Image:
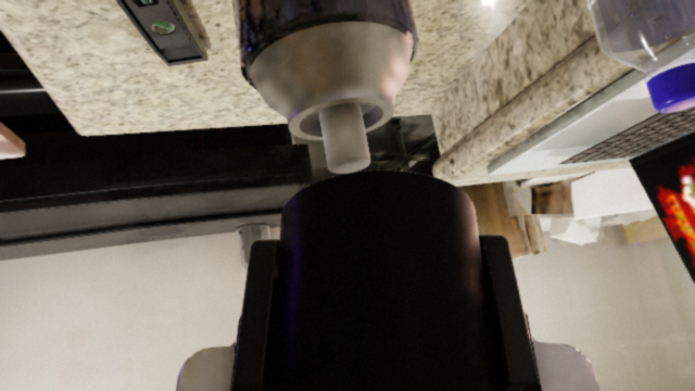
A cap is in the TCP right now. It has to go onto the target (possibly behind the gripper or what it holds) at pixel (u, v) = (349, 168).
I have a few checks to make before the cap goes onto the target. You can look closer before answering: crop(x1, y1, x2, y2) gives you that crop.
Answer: crop(240, 110, 510, 380)
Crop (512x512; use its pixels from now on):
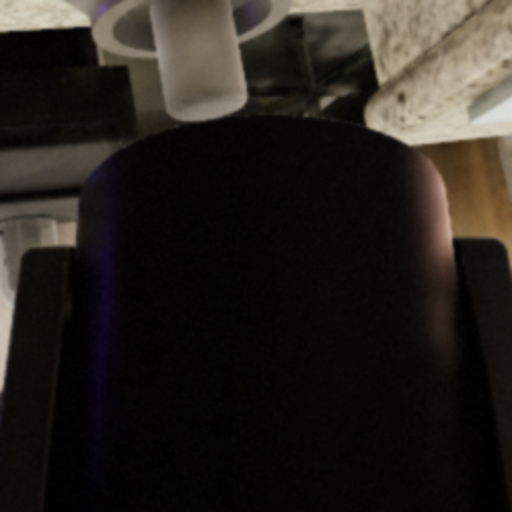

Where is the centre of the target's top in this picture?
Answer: (207, 111)

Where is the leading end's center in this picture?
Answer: (260, 211)

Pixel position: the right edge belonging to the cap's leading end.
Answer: (444, 201)

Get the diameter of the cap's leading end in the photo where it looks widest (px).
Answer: 366 px

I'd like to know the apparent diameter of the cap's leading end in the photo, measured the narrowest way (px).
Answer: 169 px

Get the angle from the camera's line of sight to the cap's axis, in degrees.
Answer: 63 degrees

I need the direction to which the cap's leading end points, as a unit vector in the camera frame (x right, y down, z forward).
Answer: [0.00, -0.86, 0.50]

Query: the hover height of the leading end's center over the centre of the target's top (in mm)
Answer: 16 mm

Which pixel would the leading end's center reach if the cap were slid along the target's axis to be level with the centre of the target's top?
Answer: (240, 106)

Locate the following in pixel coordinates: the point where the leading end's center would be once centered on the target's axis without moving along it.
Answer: (226, 216)

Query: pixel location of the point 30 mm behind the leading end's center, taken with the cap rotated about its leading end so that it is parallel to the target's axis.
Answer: (299, 427)

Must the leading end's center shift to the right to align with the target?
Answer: No

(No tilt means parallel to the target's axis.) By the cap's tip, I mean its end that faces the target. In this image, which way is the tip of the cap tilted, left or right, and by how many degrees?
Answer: Right, 8 degrees

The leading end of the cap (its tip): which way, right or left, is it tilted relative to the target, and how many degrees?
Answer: Right, 8°

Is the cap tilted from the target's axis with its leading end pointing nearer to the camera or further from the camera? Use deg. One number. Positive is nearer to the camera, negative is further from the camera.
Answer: -18

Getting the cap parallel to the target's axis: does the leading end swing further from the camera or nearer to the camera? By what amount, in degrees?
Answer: Nearer, 18 degrees
